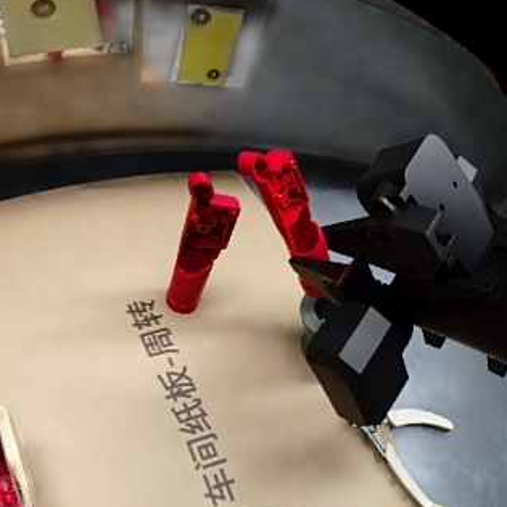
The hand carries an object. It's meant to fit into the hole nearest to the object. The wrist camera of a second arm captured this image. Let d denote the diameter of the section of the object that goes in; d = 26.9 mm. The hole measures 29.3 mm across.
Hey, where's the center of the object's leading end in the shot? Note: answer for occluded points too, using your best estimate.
(319, 284)
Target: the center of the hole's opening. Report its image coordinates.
(333, 308)
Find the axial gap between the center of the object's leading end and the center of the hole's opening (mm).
14
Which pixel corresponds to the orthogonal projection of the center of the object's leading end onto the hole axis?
(331, 296)
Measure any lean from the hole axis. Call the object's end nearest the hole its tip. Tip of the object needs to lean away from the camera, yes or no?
Yes
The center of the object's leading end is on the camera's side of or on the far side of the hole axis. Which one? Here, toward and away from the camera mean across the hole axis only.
far side
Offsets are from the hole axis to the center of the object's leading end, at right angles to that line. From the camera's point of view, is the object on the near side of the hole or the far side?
The far side.
